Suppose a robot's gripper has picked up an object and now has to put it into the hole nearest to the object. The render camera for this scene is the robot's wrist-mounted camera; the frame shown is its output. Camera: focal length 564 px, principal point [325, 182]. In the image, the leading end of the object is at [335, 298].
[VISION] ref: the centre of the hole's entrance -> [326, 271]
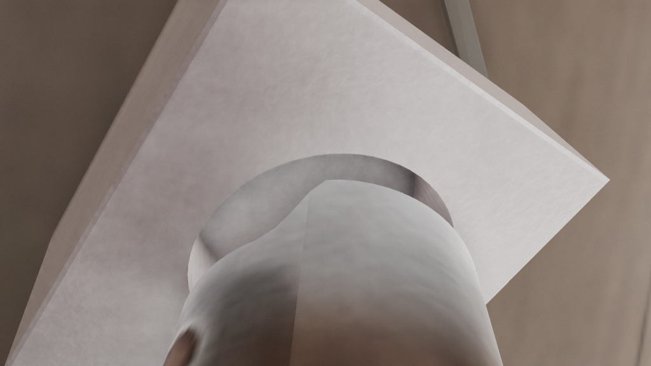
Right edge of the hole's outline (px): [454, 234]
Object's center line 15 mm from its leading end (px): [334, 348]
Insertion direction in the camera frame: [-0.18, -0.53, 0.83]
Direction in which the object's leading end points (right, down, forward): [0.04, -0.52, 0.85]
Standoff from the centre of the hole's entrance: 13.3 mm
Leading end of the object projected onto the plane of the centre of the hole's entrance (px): [325, 261]
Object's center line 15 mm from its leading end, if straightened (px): [350, 348]
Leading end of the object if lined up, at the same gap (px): [336, 309]

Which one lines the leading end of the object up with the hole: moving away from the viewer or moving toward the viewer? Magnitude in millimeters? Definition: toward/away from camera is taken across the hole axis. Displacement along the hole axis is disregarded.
Away, 3.4 mm

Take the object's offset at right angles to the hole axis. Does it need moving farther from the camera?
Yes.

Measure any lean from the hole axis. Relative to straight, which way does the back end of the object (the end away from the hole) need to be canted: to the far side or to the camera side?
Far side

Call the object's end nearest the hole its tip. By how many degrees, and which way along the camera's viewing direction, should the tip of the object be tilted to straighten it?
3° toward the camera

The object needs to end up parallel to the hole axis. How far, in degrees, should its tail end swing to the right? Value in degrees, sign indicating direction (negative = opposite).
12

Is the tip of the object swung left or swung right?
It's swung right.
